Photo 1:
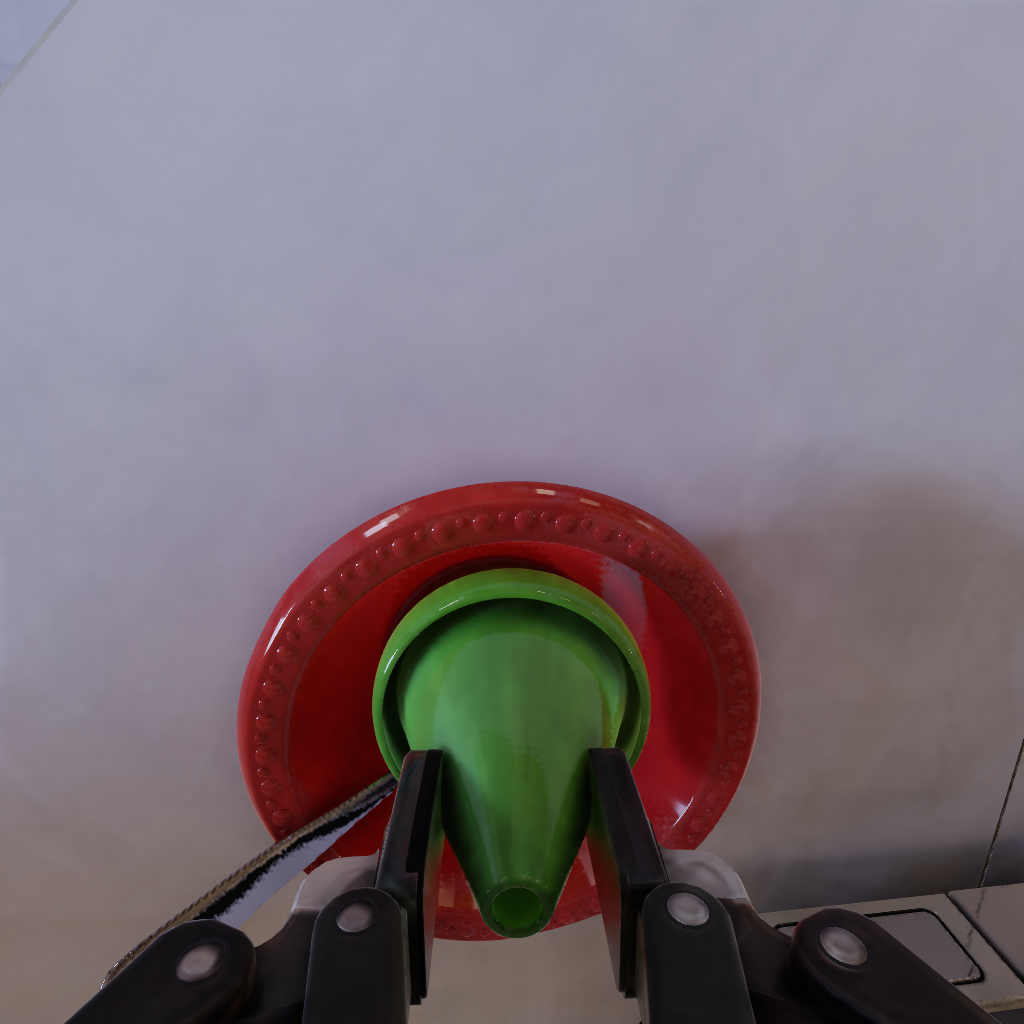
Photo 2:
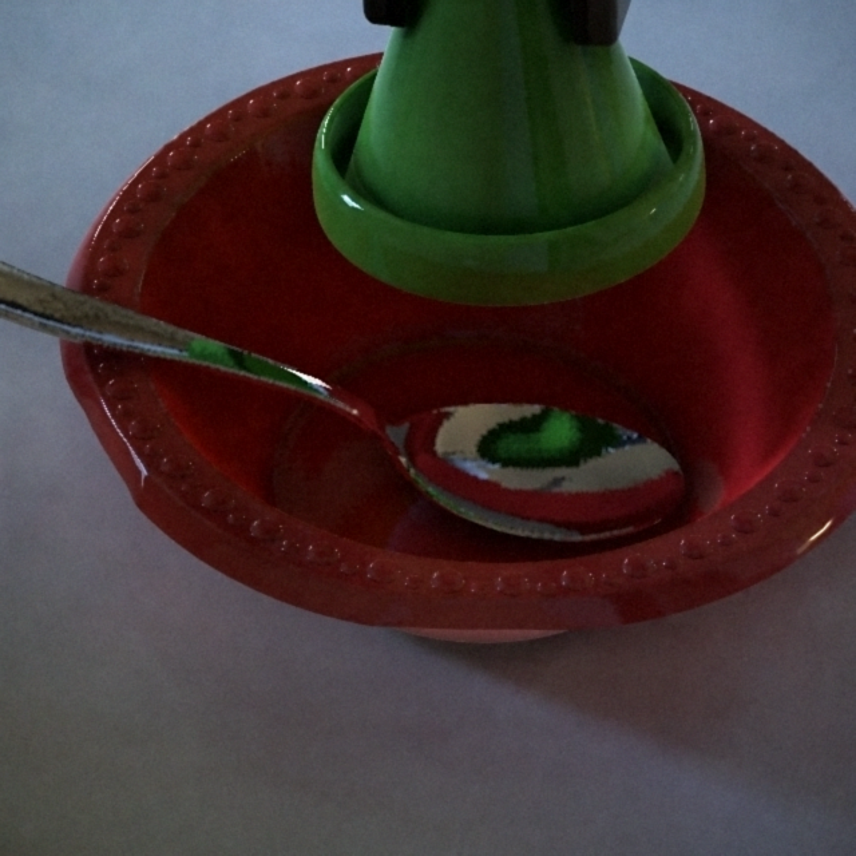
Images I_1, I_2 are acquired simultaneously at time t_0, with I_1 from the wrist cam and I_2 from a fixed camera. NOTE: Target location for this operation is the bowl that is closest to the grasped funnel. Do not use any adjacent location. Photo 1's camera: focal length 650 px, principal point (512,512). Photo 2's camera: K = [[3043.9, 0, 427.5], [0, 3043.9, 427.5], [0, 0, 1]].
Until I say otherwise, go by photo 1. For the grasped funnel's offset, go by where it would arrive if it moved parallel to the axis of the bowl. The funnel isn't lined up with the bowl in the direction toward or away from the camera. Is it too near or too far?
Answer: Too near
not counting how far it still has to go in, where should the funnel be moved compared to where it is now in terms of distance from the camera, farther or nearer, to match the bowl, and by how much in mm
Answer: farther, 22.0 mm
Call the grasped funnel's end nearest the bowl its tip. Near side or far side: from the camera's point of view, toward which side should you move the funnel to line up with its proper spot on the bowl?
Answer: Far side
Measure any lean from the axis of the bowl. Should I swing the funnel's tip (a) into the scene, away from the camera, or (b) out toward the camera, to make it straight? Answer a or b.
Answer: b
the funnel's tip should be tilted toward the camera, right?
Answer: yes
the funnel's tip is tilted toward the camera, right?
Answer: no
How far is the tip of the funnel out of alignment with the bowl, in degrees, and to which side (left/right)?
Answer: 5 degrees, right
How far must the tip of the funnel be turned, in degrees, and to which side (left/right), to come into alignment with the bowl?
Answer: 5 degrees, left
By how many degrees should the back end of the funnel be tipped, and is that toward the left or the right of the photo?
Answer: 5°, toward the right.
